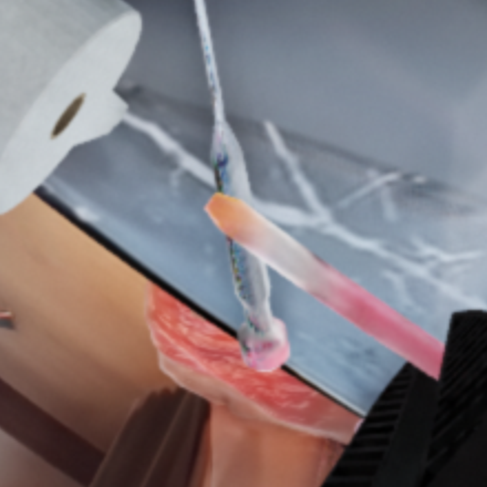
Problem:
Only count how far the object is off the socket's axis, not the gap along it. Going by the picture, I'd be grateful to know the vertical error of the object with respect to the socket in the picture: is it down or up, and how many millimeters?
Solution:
Up, 3.5 mm
